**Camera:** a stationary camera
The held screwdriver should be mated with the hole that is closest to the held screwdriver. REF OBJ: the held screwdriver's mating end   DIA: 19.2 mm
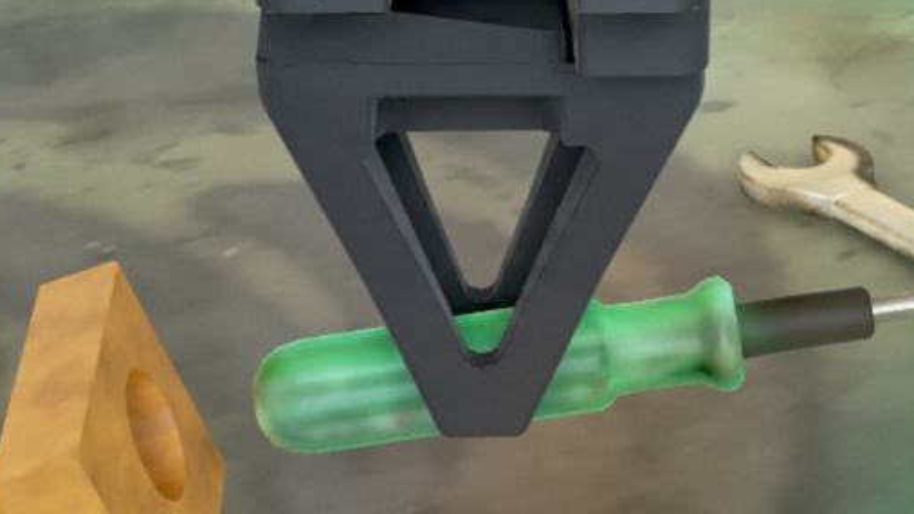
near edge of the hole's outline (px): (133, 441)
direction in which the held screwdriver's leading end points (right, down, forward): [-0.99, 0.15, -0.01]
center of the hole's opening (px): (155, 434)
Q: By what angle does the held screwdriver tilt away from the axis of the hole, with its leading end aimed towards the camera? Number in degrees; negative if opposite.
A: 8.5
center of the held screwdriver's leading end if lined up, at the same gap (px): (255, 402)
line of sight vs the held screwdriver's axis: 82.4°
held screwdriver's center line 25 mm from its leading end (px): (400, 382)
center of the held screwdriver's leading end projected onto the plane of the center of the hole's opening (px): (155, 436)
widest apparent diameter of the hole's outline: 139 px
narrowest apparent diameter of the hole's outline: 44 px
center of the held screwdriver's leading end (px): (255, 404)
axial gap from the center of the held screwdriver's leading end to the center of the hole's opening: 18.4 mm
